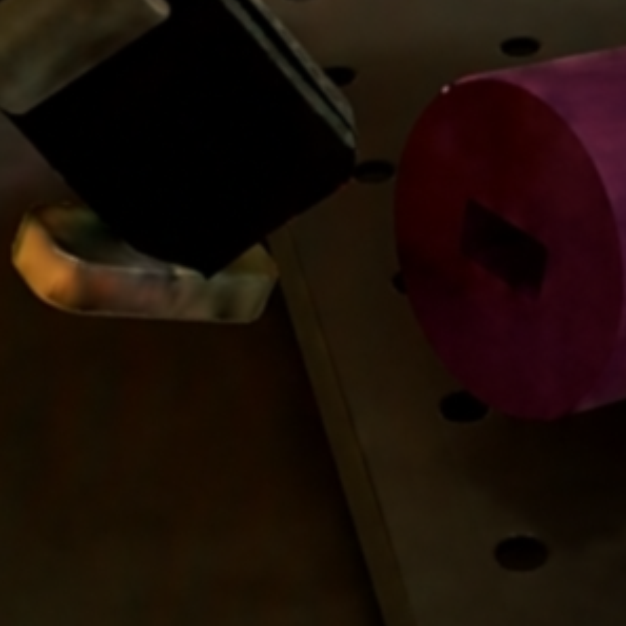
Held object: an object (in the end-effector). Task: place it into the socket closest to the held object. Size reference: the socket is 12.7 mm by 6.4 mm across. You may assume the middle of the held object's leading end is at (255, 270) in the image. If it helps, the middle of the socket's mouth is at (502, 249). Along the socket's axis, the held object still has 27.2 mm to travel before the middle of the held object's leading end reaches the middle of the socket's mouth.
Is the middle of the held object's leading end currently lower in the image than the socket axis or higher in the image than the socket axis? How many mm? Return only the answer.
3.5 mm higher
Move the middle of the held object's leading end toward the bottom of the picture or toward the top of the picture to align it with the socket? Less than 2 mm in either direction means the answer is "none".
Down
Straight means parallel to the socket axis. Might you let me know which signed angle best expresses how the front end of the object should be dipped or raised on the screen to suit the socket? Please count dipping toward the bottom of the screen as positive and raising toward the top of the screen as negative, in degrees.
-14°
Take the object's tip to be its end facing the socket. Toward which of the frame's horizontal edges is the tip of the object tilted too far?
Toward the bottom edge
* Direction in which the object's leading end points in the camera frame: [0.83, 0.06, 0.55]
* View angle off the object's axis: 53°
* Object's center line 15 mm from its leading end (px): (127, 261)
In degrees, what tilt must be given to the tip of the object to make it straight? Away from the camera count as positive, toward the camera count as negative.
-4°
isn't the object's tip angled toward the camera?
no
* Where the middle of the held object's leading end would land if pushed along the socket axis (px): (470, 221)
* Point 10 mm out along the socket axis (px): (425, 267)
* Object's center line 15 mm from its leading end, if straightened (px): (125, 300)
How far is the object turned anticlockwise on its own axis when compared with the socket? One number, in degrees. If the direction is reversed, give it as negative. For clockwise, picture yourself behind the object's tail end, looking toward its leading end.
-8
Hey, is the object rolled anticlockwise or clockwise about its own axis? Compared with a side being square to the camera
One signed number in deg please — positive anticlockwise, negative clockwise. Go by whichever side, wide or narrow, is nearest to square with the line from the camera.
-31
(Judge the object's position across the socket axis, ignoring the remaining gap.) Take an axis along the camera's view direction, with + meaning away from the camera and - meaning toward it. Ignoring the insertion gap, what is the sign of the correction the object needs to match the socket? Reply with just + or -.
-
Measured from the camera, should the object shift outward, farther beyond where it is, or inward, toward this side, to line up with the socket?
Inward
